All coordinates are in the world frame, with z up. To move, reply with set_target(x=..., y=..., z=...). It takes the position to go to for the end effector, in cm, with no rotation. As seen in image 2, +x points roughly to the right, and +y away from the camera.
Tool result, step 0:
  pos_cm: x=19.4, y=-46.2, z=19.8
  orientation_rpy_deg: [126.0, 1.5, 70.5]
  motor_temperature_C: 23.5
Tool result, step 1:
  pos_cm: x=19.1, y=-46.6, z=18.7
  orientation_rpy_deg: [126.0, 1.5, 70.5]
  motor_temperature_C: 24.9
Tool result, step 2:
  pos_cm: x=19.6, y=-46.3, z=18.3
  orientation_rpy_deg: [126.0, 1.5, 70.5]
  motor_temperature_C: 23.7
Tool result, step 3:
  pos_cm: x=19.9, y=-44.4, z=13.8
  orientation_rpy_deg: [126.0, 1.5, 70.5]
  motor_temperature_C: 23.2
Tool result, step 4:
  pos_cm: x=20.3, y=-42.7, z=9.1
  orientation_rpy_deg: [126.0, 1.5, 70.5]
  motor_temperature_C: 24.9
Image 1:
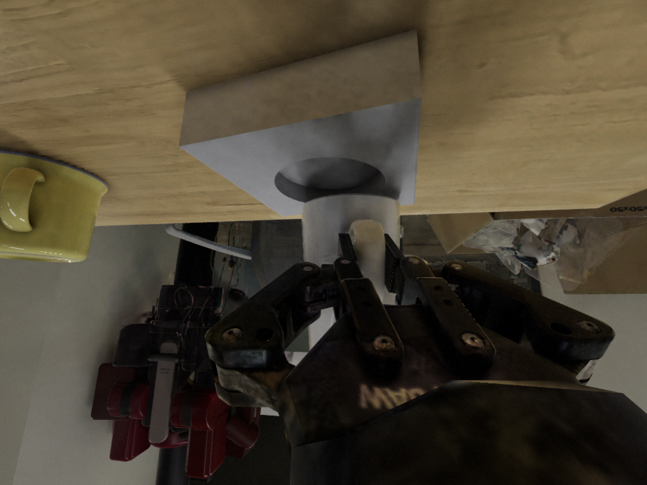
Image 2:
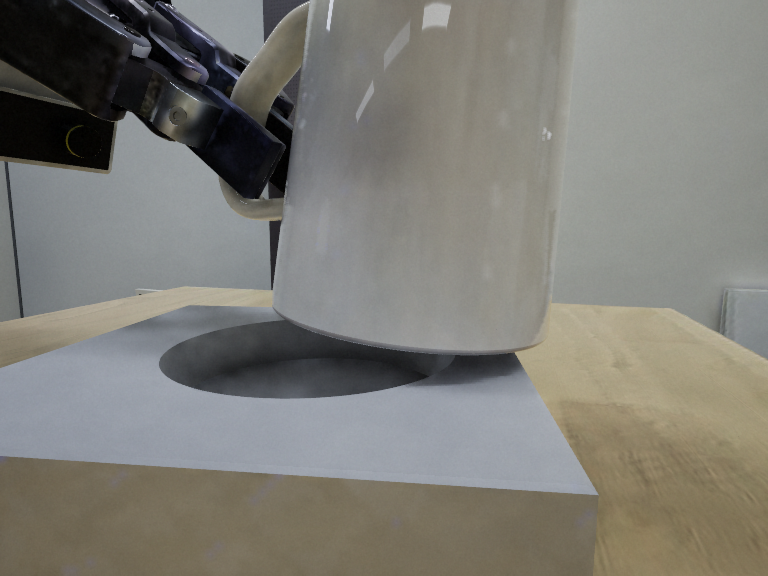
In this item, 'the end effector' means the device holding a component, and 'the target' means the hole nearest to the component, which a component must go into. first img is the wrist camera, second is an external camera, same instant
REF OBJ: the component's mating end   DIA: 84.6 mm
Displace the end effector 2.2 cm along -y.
set_target(x=20.3, y=-44.9, z=9.1)
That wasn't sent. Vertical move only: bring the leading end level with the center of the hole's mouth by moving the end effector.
set_target(x=20.3, y=-42.7, z=8.2)
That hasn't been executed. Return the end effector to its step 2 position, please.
set_target(x=19.6, y=-46.3, z=18.3)
